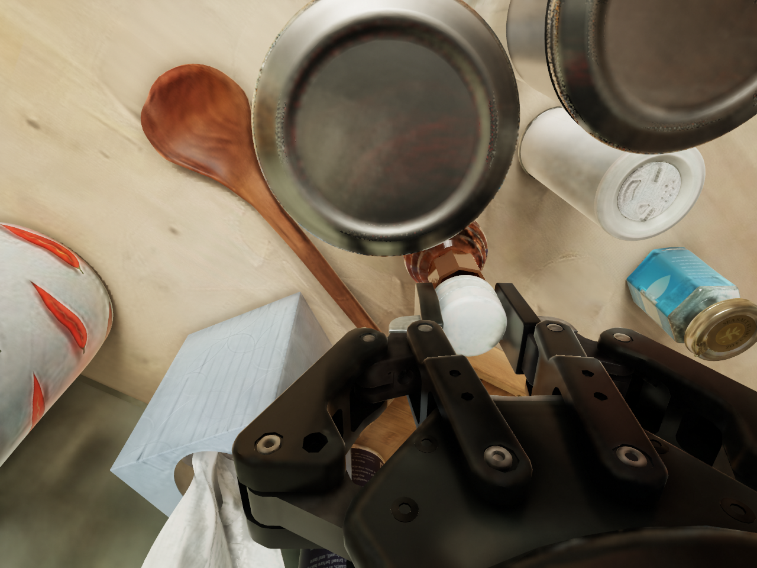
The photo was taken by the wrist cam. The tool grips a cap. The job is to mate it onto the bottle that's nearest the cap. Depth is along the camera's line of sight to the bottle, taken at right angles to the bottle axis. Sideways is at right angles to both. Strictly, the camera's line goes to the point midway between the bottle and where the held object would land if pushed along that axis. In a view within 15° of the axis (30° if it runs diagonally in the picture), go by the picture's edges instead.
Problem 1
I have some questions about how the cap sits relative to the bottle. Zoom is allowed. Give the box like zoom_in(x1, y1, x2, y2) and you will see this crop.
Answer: zoom_in(400, 250, 530, 380)
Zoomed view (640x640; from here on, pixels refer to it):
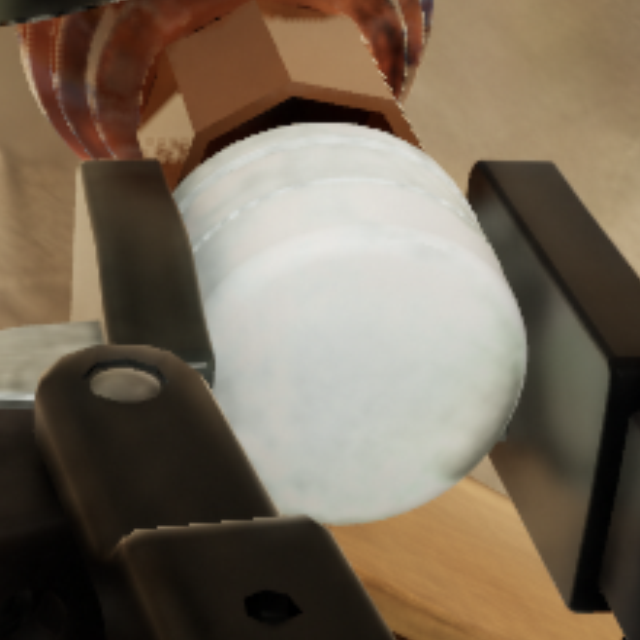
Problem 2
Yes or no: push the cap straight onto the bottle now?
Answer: No. Swing the cap's rear end 6 deg to the far side, pivoting on its leading end. Shift the cap 1.7 mm right and 4.6 mm to the near side. Then push it straight on.
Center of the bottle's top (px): (300, 201)
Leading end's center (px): (307, 272)
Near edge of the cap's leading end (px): (250, 131)
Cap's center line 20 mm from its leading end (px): (355, 392)
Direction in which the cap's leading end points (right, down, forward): [0.00, -0.43, 0.90]
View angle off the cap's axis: 30 deg
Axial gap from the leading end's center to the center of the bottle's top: 3.9 mm
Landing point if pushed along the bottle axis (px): (298, 247)
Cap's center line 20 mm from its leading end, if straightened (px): (363, 412)
